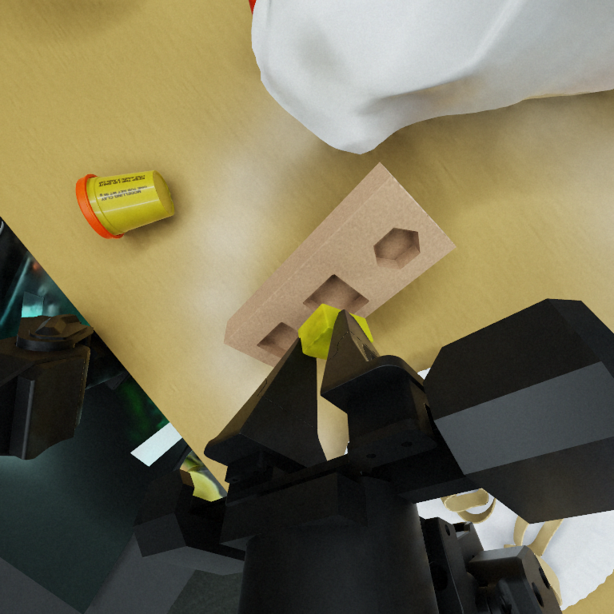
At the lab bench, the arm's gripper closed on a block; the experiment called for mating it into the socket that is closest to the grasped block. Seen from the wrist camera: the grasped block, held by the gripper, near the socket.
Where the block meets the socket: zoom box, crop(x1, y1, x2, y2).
crop(240, 230, 390, 380)
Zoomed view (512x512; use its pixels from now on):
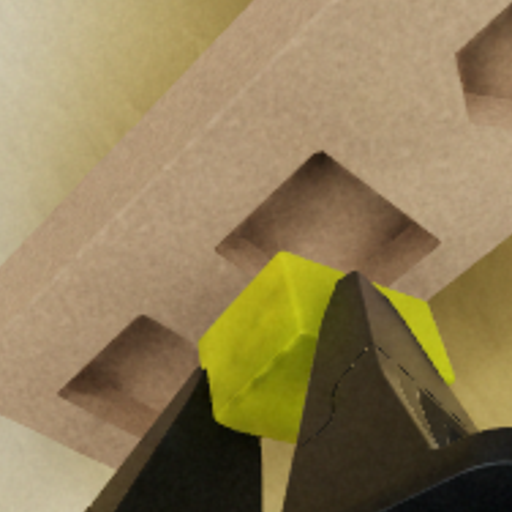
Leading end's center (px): (311, 319)
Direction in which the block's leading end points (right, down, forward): [-0.11, -0.75, 0.65]
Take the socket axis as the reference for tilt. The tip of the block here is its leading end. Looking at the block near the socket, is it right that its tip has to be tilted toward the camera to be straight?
No
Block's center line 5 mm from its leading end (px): (315, 342)
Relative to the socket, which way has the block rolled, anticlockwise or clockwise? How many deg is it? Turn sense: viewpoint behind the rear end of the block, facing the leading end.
10° anticlockwise
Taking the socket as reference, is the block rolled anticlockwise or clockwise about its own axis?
Anticlockwise
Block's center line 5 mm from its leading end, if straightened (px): (314, 339)
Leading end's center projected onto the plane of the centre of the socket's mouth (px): (297, 250)
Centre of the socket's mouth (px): (328, 245)
